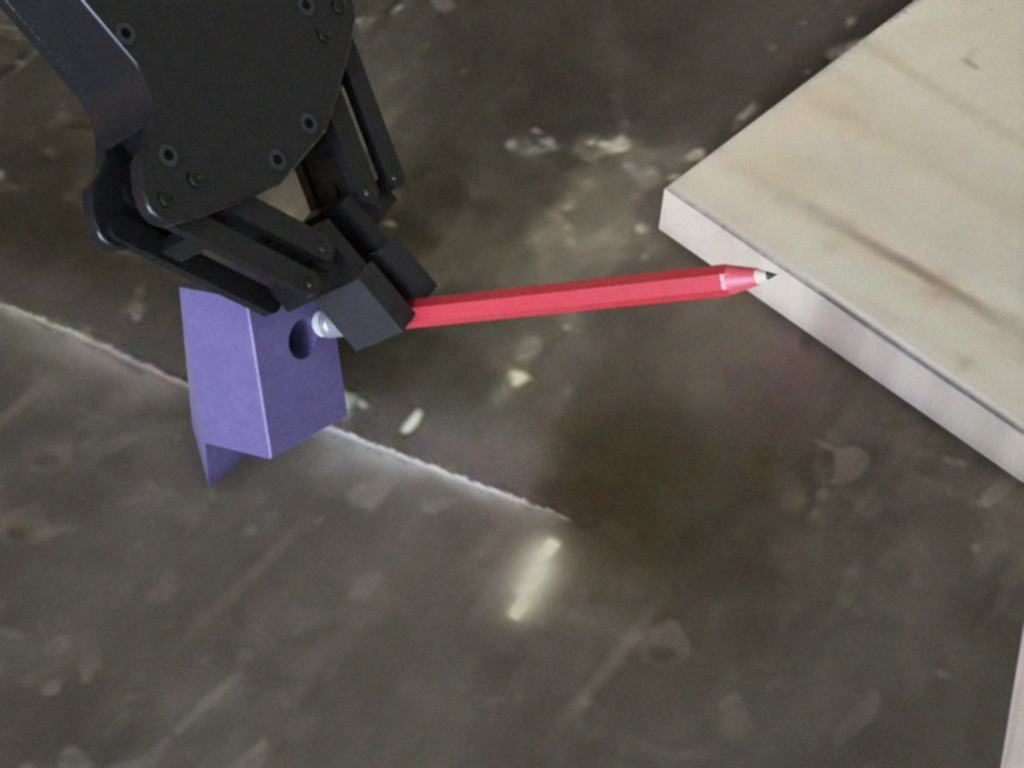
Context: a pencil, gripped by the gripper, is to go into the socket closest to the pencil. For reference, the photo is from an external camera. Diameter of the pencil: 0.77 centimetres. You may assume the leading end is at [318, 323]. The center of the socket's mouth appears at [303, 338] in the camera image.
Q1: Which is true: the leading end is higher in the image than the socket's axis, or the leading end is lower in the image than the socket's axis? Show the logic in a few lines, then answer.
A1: Leading end at [318, 323], socket at [303, 338]
Gap along the axis ≈ 0.7 mm
Pushed straight in, it lands at [316, 323]
Its miss has a component of 17.7 px up in the image
Scale that way ≈ 4.03 px/mm
Offset = 17.7 / 4.03 = 4.4 mm
Final answer: Higher

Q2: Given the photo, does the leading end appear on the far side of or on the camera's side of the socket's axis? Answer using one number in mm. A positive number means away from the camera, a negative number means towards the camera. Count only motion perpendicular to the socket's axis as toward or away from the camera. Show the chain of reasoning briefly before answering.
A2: Leading end at [318, 323], socket at [303, 338]
Gap along the axis ≈ 0.7 mm
Pushed straight in, it lands at [316, 323]
Its miss has a component of 10.2 px away from the camera
Scale that way ≈ 2.7 px/mm
Offset = 10.2 / 2.7 = 3.8 mm
Final answer: 3.8

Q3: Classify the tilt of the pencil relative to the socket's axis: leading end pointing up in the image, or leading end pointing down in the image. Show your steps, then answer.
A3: Leading end at [318, 323]
50 mm back along its center line: [478, 306]
If it were straight, that would be at [475, 353]
The difference has a component of 47.3 px up in the image
At about 4.24 px/mm, that's 47.3 / 4.24 = 11.2 mm
Its back end leans asin(11.2 / 50) = 13° that way, so its leading end points down in the image
Final answer: Down

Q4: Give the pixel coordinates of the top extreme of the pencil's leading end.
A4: [318, 310]

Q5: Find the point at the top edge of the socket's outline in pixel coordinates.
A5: [307, 318]

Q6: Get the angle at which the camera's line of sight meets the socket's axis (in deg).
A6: 48°

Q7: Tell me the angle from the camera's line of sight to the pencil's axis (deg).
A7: 49°

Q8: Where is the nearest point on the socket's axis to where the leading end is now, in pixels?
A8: [305, 339]

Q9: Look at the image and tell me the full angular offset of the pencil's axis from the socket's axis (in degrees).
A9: 13°
